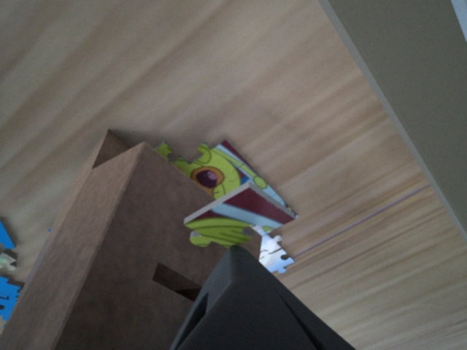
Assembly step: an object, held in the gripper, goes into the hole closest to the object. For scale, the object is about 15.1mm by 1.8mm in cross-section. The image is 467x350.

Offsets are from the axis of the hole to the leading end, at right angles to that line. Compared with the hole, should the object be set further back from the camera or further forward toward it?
Further back
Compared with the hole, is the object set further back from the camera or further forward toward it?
Further forward
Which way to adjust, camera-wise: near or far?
Far.
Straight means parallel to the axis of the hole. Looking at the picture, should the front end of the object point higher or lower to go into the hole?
higher
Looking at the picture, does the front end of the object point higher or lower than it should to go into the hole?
lower
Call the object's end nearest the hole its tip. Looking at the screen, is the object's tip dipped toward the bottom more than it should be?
Yes
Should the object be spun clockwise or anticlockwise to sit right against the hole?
clockwise
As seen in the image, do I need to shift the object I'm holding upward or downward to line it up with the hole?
downward
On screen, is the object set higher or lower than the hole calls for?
higher
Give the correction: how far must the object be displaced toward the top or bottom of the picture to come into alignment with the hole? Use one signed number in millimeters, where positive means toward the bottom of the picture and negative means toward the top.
+10.1 mm
